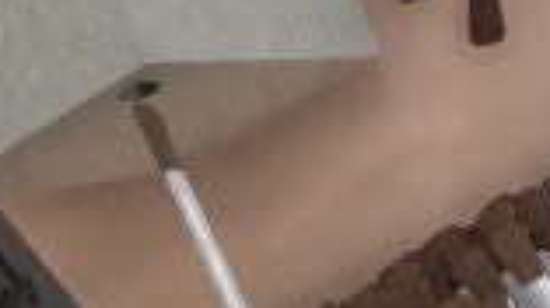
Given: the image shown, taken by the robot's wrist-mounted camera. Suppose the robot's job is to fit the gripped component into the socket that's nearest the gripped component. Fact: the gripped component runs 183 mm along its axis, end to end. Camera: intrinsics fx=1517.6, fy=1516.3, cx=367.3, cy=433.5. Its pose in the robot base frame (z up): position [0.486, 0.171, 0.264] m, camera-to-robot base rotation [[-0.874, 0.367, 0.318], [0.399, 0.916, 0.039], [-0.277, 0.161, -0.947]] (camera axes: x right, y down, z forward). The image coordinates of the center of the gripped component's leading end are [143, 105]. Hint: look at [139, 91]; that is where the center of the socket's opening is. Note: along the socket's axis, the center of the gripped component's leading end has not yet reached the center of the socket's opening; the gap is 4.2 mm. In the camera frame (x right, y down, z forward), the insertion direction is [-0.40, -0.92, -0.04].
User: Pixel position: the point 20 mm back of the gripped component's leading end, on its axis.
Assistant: [205, 241]

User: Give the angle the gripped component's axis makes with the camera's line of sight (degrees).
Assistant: 71°

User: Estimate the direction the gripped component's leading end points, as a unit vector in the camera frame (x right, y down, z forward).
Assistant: [-0.41, -0.91, 0.09]

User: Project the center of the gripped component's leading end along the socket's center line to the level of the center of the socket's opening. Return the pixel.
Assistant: [130, 76]

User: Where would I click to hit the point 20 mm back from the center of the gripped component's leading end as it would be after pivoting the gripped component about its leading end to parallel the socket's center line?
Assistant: [205, 245]

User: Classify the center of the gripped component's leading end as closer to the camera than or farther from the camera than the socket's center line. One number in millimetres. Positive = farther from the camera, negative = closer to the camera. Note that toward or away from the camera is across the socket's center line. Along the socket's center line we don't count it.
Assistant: -10.0

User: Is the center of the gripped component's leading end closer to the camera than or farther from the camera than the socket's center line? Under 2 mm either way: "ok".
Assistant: closer

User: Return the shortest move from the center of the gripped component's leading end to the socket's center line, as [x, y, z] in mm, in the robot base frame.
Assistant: [3.5, 0.0, -9.4]

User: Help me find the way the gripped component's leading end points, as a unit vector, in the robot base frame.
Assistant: [0.06, -0.99, -0.11]

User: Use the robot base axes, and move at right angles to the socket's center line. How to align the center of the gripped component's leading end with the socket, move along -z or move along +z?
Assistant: -z

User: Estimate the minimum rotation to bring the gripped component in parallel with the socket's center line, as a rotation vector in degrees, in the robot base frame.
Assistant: [-7, 0, -3]
